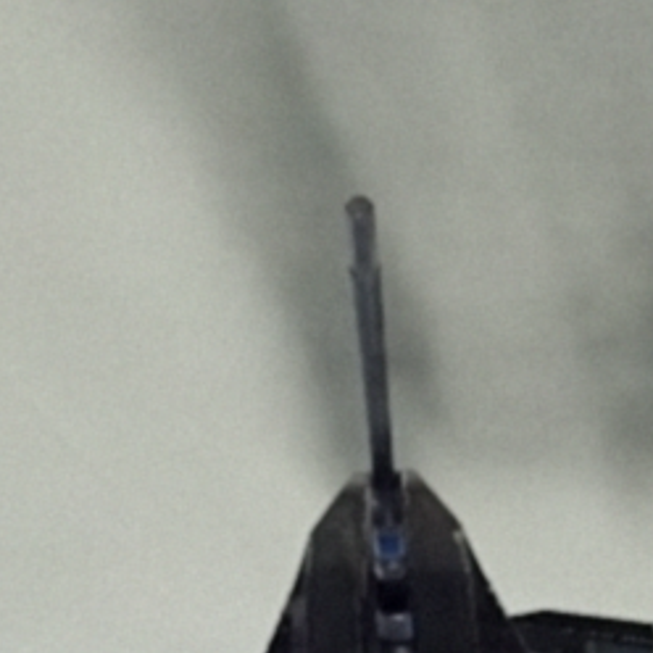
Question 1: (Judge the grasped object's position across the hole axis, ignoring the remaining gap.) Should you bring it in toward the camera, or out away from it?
In toward the camera
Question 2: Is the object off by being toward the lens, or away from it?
Away from the lens, 4.3 mm.
